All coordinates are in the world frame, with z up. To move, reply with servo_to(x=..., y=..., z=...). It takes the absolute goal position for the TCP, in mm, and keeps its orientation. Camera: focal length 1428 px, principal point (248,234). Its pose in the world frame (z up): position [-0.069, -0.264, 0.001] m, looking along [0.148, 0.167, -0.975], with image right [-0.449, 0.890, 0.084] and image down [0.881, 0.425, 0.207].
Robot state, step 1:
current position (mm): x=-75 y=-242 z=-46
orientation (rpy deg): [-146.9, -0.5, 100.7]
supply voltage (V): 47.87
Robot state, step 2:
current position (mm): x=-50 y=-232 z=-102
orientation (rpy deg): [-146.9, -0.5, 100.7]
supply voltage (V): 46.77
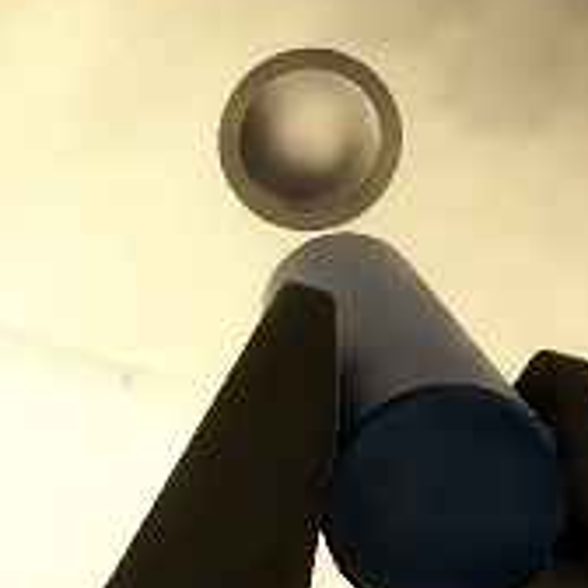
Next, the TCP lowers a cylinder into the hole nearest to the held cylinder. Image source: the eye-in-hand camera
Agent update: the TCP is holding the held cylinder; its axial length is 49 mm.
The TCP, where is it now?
x=-50 y=-232 z=-102

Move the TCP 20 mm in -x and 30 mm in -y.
servo_to(x=-70, y=-262, z=-102)

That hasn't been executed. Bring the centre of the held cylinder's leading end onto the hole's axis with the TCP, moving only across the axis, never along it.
servo_to(x=-61, y=-236, z=-102)
